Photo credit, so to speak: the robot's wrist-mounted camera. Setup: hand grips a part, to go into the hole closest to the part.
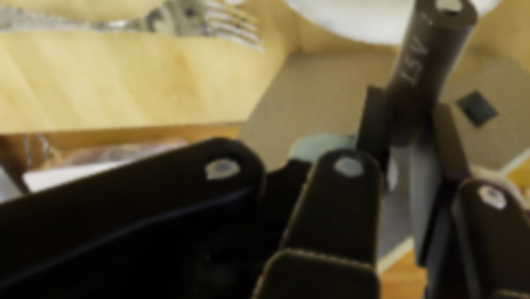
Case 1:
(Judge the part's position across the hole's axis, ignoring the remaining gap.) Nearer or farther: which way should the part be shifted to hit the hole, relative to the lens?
Nearer
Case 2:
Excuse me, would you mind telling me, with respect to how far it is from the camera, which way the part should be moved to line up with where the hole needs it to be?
Nearer the camera
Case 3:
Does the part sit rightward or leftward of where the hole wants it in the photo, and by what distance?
Rightward, 4 mm
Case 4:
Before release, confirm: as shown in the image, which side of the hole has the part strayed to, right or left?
Right
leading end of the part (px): [397, 127]
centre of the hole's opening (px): [369, 171]
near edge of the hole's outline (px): [359, 199]
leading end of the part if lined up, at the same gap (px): [378, 142]
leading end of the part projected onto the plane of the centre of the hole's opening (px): [387, 156]
